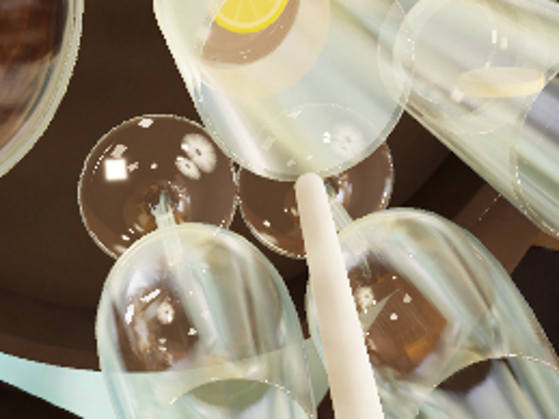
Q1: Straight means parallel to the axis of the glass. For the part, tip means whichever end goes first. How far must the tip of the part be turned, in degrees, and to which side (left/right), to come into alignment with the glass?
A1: 8 degrees, left
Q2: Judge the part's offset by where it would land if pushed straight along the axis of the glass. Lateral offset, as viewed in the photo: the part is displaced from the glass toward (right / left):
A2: Right
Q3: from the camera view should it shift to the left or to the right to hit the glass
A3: to the left
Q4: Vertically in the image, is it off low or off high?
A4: Low
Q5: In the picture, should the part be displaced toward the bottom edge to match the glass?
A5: No
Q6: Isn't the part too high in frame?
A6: No
